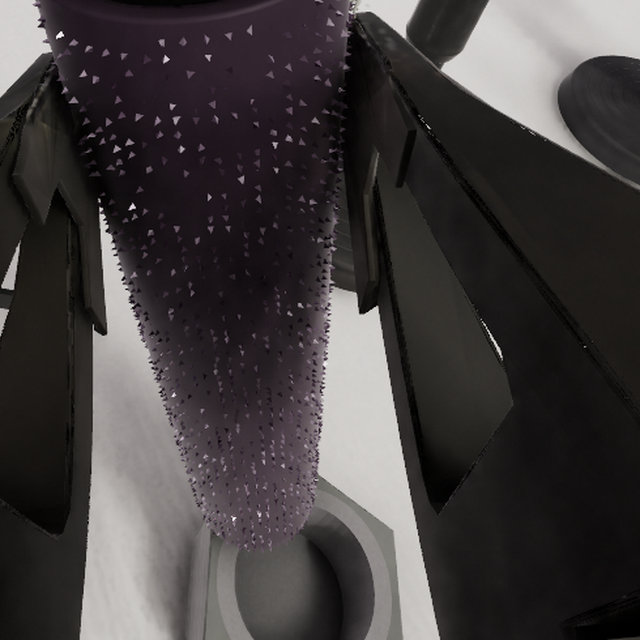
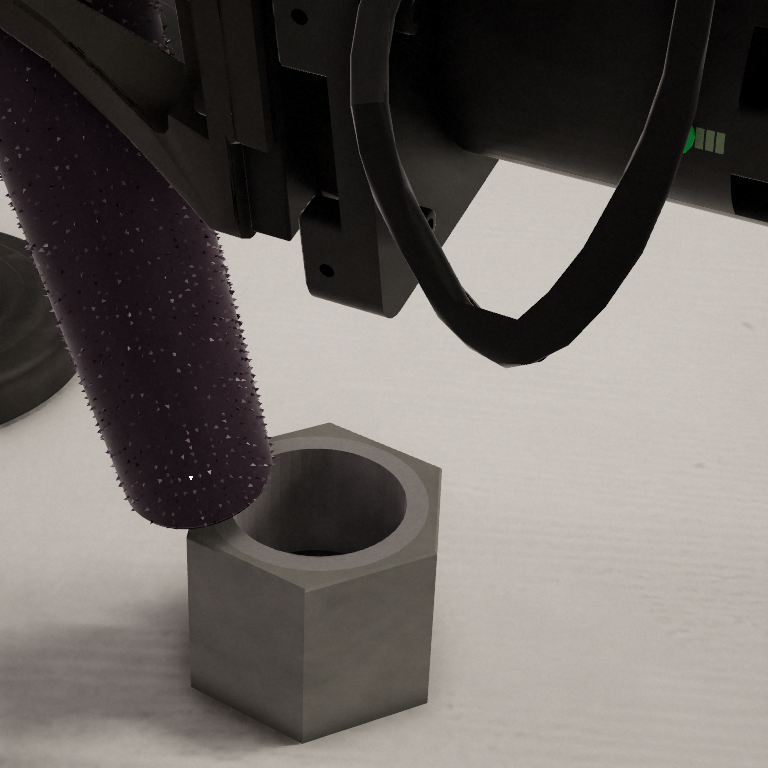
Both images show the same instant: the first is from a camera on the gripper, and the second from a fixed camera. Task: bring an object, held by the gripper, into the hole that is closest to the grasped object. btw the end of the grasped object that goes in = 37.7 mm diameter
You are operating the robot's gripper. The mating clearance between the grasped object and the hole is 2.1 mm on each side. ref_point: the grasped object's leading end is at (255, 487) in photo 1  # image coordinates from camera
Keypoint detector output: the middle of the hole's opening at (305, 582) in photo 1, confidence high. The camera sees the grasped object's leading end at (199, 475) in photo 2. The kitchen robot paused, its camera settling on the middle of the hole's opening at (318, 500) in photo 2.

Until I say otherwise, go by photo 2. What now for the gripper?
Tilt the object's tail end 11° right and 9° away from the camera, pivoting on its leading end. Shift the object 27.6 mm right. Then guide it straight in.

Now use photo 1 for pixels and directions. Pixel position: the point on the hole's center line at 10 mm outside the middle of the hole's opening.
(313, 575)

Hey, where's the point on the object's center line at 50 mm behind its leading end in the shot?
(246, 412)

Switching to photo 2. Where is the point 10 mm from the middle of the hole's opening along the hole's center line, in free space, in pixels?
(318, 466)

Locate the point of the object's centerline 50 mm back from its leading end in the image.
(147, 314)

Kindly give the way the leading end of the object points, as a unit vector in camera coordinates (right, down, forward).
[0.15, 0.72, 0.68]

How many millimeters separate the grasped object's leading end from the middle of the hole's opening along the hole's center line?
8.0 mm

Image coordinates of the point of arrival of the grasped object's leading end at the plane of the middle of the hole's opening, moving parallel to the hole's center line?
(200, 502)

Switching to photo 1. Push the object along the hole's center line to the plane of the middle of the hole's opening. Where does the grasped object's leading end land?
(250, 494)
